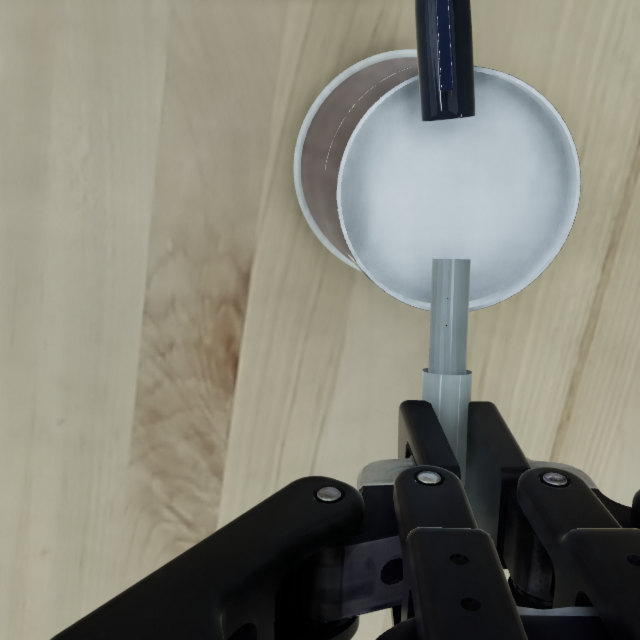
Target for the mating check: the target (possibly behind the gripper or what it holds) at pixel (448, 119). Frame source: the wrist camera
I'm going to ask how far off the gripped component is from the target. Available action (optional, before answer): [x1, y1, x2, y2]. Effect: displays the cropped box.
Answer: [270, 50, 640, 420]
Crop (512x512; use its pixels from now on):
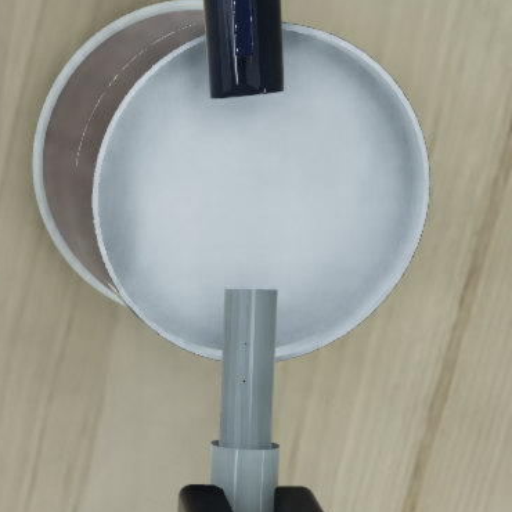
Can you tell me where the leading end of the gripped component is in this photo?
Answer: [250, 289]
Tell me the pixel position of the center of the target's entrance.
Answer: [246, 95]
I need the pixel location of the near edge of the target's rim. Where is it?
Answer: [247, 96]
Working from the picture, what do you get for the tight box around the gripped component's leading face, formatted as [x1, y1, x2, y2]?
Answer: [224, 288, 277, 289]
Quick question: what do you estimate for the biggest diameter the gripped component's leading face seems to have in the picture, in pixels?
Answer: 53 px
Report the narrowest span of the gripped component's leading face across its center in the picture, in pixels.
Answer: 0 px
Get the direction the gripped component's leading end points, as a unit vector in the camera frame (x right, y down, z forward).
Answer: [0.02, -1.00, -0.09]
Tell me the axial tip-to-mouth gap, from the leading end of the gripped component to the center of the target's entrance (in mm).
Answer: 32 mm
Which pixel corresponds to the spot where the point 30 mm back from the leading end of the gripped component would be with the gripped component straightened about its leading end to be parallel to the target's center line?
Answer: [260, 454]
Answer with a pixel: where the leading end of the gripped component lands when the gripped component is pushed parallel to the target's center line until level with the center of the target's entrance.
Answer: [240, 96]
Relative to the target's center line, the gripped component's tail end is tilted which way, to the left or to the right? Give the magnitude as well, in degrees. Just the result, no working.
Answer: left, 5°
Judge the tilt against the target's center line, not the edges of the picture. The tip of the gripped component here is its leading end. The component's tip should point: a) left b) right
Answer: a
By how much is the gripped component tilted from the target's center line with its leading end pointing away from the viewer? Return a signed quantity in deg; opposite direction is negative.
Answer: 11
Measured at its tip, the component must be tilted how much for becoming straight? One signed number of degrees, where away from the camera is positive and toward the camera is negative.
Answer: -11°
